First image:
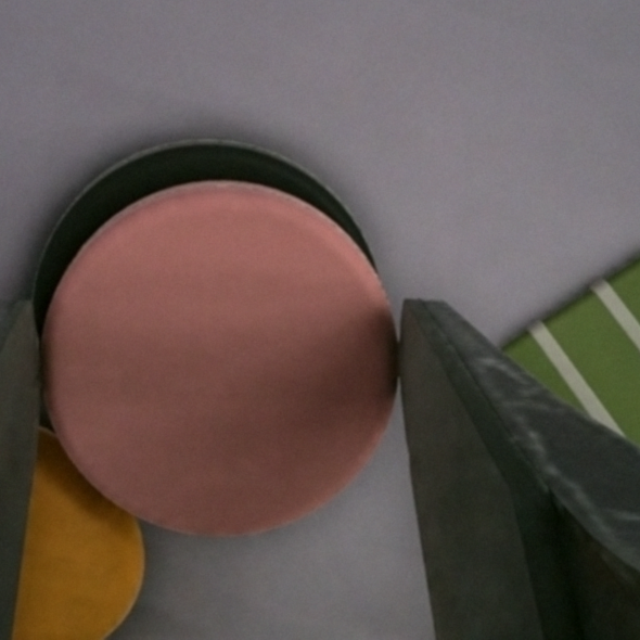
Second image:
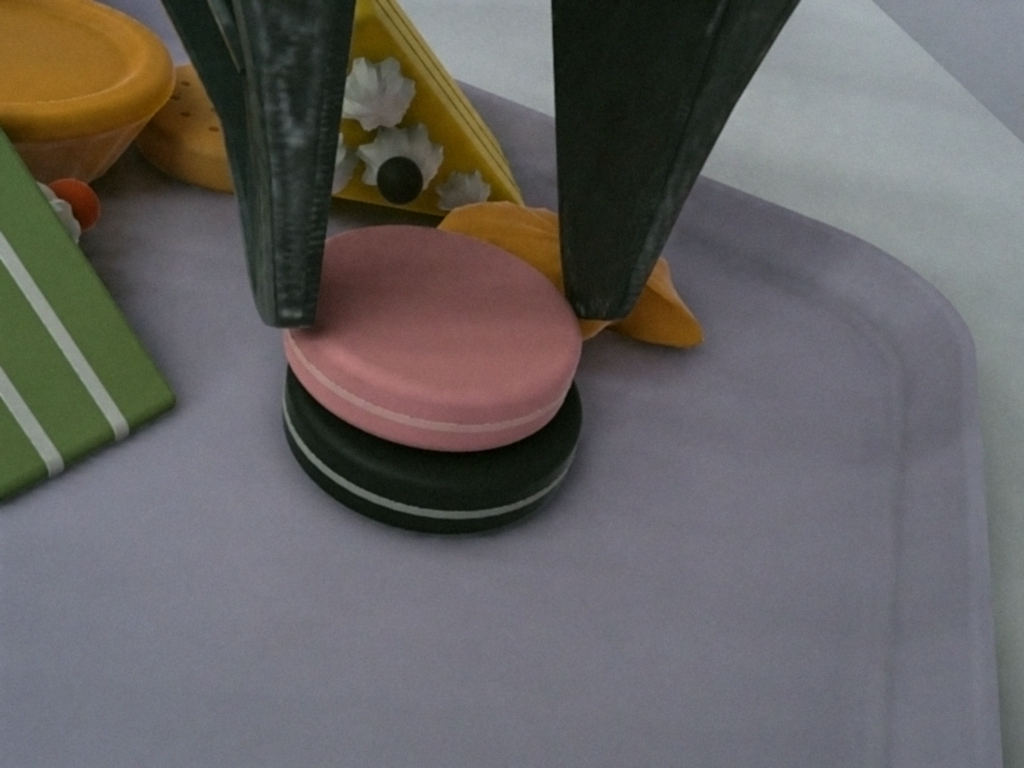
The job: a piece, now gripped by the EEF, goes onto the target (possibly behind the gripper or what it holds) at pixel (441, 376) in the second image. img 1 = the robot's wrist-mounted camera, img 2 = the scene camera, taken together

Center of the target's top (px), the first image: (207, 323)
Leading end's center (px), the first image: (221, 346)
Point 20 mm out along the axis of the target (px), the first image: (206, 367)
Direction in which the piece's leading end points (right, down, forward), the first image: [0.00, -0.19, 0.98]
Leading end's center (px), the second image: (427, 356)
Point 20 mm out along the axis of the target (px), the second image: (467, 269)
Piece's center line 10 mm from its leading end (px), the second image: (440, 304)
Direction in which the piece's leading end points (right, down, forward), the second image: [-0.25, 0.76, 0.60]
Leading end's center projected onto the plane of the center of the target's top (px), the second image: (425, 366)
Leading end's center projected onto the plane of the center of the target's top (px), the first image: (221, 342)

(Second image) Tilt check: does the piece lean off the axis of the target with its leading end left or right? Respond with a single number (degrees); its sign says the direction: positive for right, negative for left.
-1

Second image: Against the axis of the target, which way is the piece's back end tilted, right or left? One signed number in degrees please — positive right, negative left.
1

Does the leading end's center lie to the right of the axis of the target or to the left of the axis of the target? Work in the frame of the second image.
Left

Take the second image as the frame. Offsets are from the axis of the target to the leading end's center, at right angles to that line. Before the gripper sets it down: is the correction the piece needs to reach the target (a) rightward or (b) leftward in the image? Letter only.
a

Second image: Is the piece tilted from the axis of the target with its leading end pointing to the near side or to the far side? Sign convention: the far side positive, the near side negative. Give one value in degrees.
-1

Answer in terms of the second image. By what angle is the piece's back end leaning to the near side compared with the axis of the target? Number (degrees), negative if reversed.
-1

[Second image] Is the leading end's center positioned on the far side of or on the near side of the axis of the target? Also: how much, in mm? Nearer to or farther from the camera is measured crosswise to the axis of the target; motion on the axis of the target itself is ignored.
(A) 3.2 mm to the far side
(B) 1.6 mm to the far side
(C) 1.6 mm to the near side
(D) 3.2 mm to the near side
B

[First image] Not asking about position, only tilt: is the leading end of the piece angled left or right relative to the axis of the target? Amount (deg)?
Right, 1°

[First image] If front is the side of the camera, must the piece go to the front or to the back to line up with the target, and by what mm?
To the front, 2.6 mm.

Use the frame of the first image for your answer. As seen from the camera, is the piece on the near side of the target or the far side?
far
